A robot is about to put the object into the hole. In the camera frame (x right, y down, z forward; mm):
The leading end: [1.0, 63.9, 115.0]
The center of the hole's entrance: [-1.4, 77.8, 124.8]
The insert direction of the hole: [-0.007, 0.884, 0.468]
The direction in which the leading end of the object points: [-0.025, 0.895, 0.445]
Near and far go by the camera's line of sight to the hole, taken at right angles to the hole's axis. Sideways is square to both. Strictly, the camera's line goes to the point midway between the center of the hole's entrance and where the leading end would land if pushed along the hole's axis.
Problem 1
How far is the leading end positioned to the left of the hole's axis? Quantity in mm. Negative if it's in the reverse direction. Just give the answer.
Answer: -2.3
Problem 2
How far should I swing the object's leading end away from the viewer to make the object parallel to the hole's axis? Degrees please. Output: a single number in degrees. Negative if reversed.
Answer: +1.5
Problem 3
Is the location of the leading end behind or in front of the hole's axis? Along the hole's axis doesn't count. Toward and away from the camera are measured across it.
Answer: In front
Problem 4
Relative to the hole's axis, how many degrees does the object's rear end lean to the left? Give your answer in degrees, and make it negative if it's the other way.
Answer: -1.1
